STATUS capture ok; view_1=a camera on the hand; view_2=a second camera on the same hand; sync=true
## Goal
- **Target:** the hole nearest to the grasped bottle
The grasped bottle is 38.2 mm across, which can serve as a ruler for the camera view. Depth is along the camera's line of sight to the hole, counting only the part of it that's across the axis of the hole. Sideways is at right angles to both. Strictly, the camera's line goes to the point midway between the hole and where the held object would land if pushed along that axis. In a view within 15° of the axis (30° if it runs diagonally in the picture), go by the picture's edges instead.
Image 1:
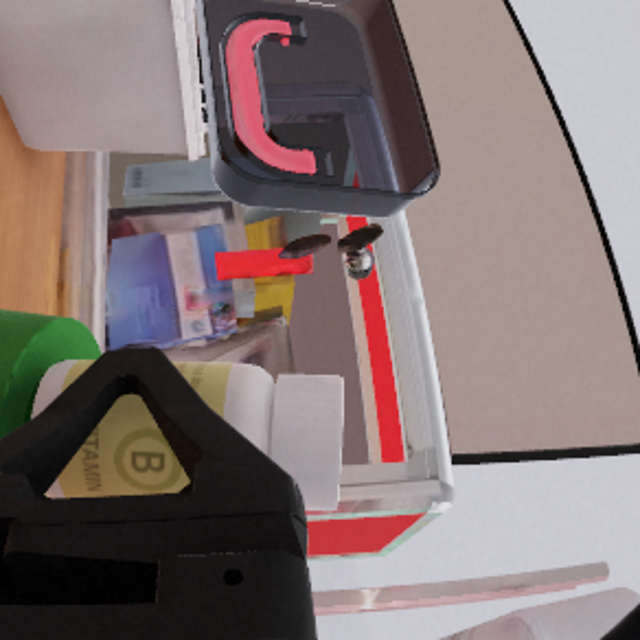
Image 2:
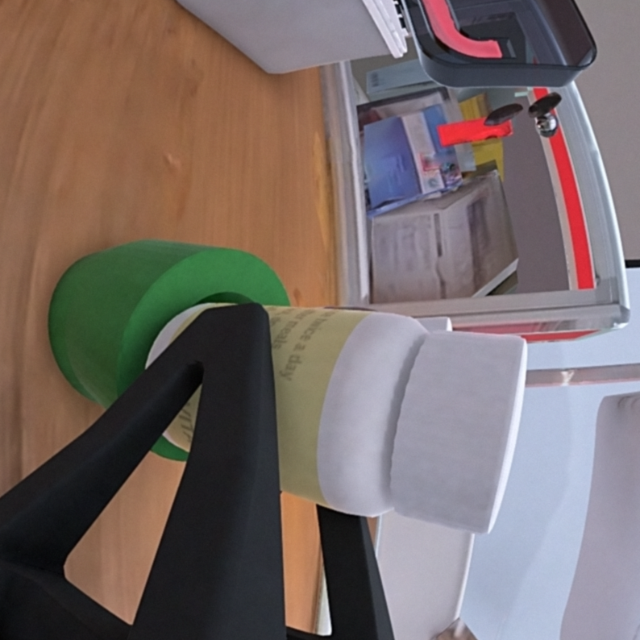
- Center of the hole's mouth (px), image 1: [57, 429]
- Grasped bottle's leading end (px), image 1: [53, 430]
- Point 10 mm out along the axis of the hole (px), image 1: [89, 436]
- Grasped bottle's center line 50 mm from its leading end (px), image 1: [240, 439]
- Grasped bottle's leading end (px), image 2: [199, 375]
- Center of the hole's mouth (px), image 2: [220, 361]
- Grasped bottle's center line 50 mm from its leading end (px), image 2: [381, 415]
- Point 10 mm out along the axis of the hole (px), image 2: [244, 372]
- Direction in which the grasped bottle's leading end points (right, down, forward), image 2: [-0.75, -0.05, 0.66]
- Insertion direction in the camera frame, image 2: [-0.68, -0.20, 0.70]
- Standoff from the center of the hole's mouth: 4.1 mm
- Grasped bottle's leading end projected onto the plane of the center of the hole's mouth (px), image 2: [190, 370]
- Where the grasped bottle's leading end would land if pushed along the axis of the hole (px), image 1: [40, 427]
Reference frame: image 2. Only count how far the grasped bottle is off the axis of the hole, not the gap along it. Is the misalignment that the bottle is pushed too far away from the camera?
No
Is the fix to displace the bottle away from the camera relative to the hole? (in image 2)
Yes
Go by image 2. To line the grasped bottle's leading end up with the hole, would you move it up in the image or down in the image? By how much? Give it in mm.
Up, 6.0 mm
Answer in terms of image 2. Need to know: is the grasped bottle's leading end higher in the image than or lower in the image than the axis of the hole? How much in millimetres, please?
Lower, 6.0 mm
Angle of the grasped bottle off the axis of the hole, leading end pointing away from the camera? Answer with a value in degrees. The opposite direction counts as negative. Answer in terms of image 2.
-0.6
